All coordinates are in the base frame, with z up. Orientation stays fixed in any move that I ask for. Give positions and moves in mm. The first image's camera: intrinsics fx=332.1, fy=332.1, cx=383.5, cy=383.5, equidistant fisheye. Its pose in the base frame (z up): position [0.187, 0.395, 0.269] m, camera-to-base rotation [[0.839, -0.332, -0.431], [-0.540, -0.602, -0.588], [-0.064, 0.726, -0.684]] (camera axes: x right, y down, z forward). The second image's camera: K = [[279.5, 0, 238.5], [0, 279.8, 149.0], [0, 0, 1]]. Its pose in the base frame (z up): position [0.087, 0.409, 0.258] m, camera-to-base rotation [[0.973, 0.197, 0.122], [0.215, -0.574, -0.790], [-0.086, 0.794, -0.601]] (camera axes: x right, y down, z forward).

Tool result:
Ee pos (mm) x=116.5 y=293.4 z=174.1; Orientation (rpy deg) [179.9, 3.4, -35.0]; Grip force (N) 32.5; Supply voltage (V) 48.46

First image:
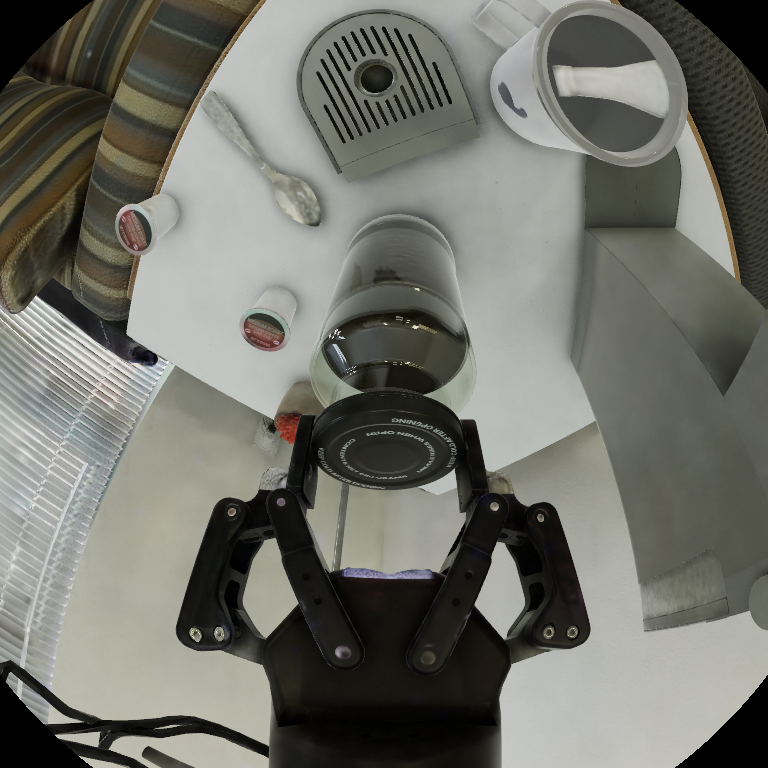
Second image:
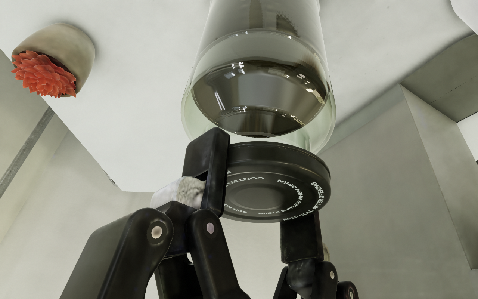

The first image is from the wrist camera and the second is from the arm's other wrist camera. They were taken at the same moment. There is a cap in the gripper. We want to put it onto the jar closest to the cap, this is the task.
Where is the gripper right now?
x=116.5 y=293.4 z=174.1
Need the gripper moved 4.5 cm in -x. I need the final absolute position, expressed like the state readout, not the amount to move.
x=71.5 y=293.4 z=174.1
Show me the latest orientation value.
[179.9, 3.4, -35.0]
